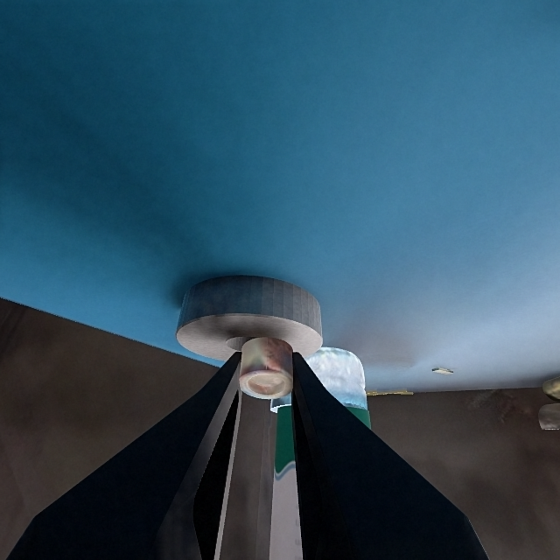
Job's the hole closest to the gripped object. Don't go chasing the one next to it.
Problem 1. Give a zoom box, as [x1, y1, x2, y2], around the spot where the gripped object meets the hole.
[180, 250, 320, 390]
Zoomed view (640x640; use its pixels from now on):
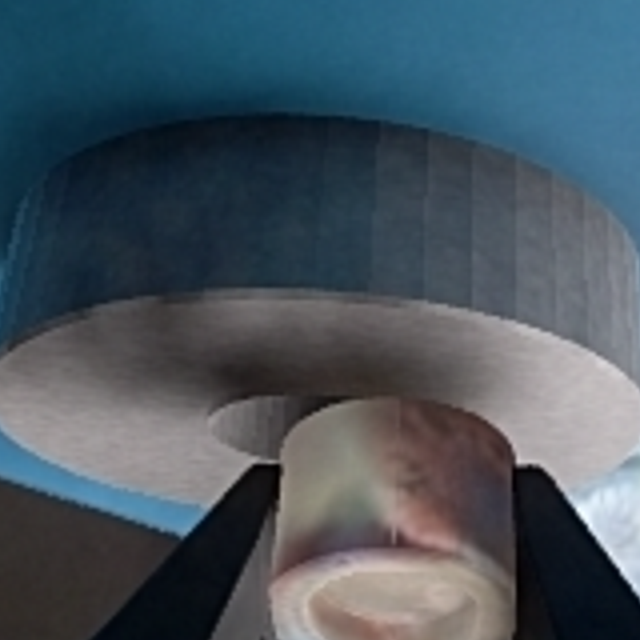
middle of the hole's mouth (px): (320, 433)
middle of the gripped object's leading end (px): (398, 463)
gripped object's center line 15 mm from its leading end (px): (391, 620)
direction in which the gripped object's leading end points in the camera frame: [0.01, -0.69, 0.73]
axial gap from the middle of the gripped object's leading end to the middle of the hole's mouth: 5.6 mm
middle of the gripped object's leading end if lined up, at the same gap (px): (315, 488)
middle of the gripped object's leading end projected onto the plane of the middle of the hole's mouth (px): (401, 405)
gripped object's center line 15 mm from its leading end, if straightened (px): (391, 634)

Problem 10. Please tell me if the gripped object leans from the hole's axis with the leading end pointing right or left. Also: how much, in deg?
right, 0.7°

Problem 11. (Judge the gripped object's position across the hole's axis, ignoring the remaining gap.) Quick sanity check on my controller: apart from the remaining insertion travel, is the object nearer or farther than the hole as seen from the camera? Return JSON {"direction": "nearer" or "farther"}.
{"direction": "nearer"}

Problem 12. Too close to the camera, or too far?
Too close.

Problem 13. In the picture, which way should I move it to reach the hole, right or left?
left

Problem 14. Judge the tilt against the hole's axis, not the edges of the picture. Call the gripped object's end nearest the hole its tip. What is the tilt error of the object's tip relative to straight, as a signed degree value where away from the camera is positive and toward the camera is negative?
+14.3°
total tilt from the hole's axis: 14.3°
